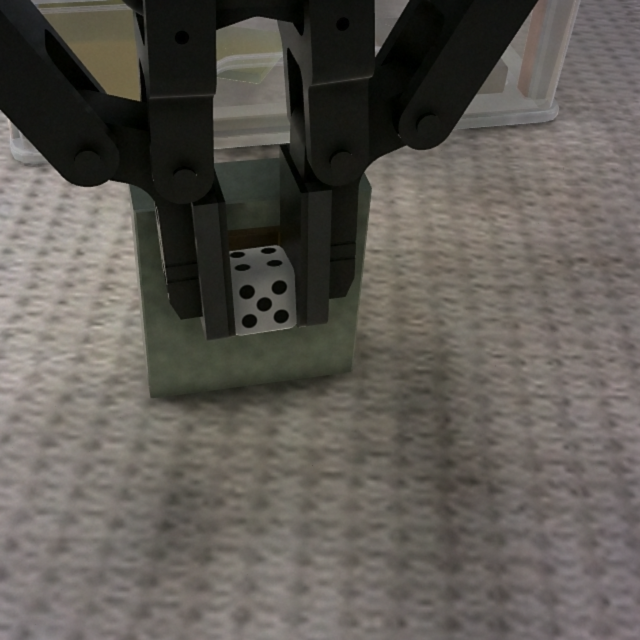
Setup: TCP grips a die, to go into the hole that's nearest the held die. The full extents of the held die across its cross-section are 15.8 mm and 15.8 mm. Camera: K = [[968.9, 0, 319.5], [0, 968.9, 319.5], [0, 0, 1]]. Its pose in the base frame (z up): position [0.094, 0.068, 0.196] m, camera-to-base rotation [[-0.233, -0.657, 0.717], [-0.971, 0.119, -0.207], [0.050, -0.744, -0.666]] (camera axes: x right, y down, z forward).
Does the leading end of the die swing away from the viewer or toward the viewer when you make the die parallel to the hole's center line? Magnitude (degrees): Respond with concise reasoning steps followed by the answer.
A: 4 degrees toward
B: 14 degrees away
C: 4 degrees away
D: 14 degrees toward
Leading end at (252, 275)
10 mm back along its center line: (259, 293)
If it were straight, that would be at (260, 302)
The difference has a component of 7.9 px toward the viewer
At about 3.2 px/mm, that's 7.9 / 3.2 = 2.5 mm
Its rear end leans asin(2.5 / 10) = 14° that way, so its leading end points away from the viewer
Answer: D
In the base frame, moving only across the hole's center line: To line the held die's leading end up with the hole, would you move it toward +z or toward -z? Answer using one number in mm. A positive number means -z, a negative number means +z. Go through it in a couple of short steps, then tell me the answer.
Move to the right ≈ -0.5 mm, along [0.00, -0.98, 0.22]
Move away from the viewer ≈ 4.3 mm, along [0.00, -0.22, -0.98]
z: -0.5 × 0.22 + 4.3 × -0.98 = -4.3 mm
Answer: 4.3
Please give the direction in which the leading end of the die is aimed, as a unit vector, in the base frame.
[0.97, -0.01, -0.25]
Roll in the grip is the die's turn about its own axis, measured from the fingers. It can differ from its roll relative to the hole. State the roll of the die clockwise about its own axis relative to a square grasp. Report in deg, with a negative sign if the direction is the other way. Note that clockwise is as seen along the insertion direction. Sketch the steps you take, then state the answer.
Across its leading end, its midline runs from (220, 280) to (283, 271)
Square in the fingers, that would run from (220, 280) to (283, 271)
So it's rolled about 0°
Answer: 0
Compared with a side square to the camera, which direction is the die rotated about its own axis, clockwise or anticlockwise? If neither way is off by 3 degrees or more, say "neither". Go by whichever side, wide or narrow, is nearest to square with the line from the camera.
clockwise
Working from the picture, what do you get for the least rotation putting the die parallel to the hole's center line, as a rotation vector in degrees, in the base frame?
[0, -15, 0]
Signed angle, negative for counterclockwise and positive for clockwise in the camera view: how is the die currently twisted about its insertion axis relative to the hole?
-2°
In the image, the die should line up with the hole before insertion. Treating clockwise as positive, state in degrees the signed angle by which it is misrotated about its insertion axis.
-2°
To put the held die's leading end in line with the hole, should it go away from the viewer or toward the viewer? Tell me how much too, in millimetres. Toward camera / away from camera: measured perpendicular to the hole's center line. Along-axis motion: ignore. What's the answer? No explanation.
away, 4.3 mm
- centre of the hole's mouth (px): (247, 265)
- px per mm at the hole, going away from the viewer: 3.1
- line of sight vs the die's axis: 26 degrees
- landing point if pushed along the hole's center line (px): (245, 252)
